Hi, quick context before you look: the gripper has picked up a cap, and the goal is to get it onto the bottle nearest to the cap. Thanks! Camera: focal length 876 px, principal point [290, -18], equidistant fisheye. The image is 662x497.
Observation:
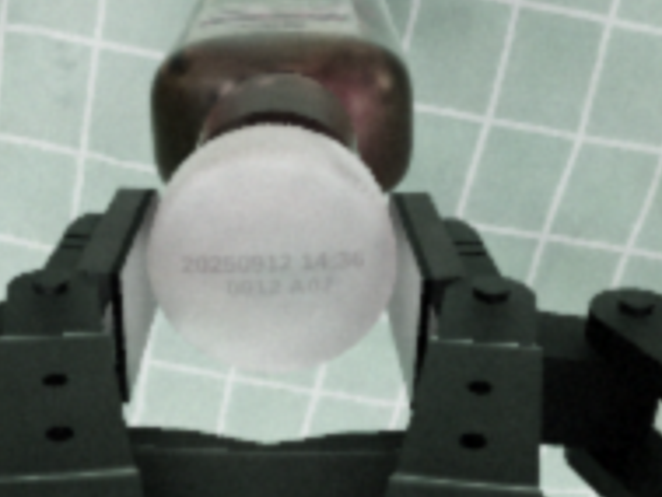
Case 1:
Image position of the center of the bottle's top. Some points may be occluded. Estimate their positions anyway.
[274, 192]
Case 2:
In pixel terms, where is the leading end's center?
[272, 235]
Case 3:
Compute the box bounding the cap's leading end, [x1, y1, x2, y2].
[156, 123, 389, 335]
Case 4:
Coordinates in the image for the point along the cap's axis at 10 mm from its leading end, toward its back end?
[272, 258]
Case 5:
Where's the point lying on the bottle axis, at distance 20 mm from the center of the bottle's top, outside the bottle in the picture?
[270, 240]
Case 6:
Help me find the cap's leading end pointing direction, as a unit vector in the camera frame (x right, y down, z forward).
[-0.01, -0.11, 0.99]
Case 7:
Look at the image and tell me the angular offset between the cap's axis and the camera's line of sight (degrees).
23.0
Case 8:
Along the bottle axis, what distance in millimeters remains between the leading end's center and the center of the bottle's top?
17.4 mm
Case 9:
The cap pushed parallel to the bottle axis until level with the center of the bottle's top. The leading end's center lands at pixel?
[276, 193]
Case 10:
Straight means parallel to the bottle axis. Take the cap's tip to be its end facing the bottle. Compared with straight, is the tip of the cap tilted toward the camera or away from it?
The tip is tilted 5.4° away from the camera.
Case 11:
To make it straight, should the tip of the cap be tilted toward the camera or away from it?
The tip should be tilted 5.4° toward the camera.
